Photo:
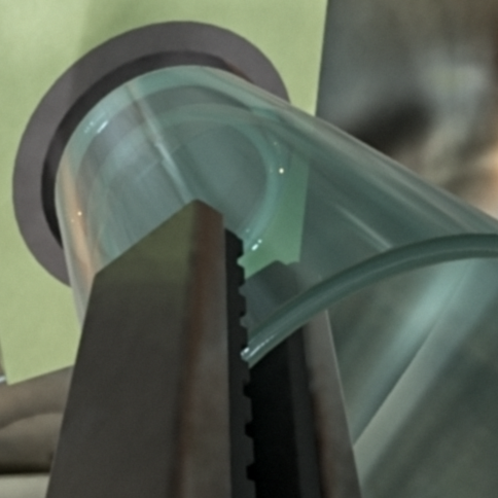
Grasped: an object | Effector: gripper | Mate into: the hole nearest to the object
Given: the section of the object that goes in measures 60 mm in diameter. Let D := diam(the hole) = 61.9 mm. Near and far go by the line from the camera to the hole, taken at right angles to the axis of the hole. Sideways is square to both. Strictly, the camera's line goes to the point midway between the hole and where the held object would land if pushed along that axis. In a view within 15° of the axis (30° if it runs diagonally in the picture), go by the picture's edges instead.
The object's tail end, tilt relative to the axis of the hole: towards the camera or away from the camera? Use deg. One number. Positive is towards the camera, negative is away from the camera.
5

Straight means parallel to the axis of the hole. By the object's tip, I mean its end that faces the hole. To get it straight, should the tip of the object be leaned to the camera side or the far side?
Lean it 5° to the camera side.

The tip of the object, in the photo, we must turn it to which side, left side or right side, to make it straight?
left

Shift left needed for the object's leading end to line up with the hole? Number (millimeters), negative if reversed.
0.5

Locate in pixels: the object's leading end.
(174, 181)

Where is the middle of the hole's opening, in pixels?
(164, 173)

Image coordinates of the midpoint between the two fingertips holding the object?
(205, 295)

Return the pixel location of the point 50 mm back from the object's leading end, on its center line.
(262, 298)

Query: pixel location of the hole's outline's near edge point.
(85, 89)

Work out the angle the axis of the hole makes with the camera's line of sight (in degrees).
36 deg

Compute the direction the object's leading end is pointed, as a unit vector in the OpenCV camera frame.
[-0.34, -0.47, 0.81]

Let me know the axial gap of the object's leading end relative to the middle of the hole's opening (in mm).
4.6 mm

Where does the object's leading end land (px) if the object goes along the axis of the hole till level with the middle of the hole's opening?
(166, 172)
